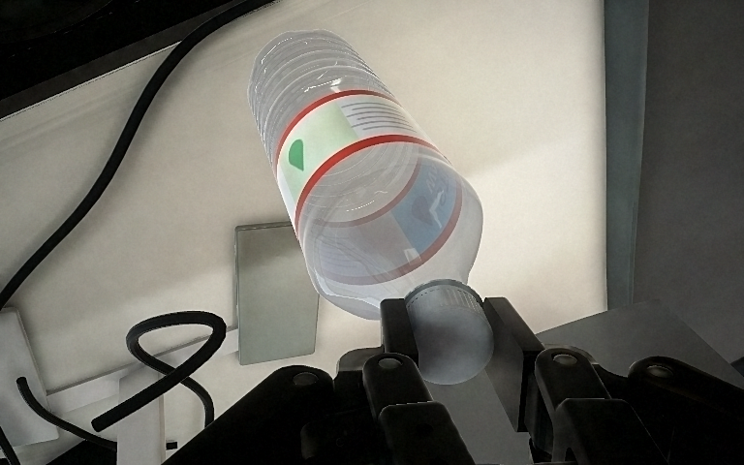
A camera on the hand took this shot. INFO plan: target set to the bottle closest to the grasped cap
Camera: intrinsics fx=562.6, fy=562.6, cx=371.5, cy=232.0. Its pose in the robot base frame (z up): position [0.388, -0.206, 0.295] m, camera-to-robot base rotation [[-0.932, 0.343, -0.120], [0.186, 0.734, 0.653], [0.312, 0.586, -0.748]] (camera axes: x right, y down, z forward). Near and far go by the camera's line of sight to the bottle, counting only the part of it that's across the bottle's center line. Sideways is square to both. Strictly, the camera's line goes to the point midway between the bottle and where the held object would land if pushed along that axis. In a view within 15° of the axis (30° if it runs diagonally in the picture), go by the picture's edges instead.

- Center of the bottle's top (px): [433, 306]
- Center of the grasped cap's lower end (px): [440, 318]
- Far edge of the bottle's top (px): [444, 326]
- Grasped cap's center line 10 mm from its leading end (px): [446, 336]
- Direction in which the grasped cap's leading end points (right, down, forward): [-0.04, -0.36, 0.93]
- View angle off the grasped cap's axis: 31 degrees
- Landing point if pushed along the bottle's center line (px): [433, 306]
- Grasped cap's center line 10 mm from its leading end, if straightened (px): [454, 342]

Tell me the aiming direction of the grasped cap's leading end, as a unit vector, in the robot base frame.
[-0.19, 0.34, -0.92]

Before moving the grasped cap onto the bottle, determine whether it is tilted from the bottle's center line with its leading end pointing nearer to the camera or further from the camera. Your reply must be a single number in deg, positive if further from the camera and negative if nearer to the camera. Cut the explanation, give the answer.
+22

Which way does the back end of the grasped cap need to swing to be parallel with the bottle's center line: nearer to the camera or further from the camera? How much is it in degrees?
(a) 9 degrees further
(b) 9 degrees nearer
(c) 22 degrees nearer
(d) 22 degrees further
d

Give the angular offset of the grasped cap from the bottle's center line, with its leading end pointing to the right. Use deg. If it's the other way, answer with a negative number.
+6

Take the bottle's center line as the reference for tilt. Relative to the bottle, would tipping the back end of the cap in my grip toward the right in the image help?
Yes
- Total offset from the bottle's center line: 0.2 mm
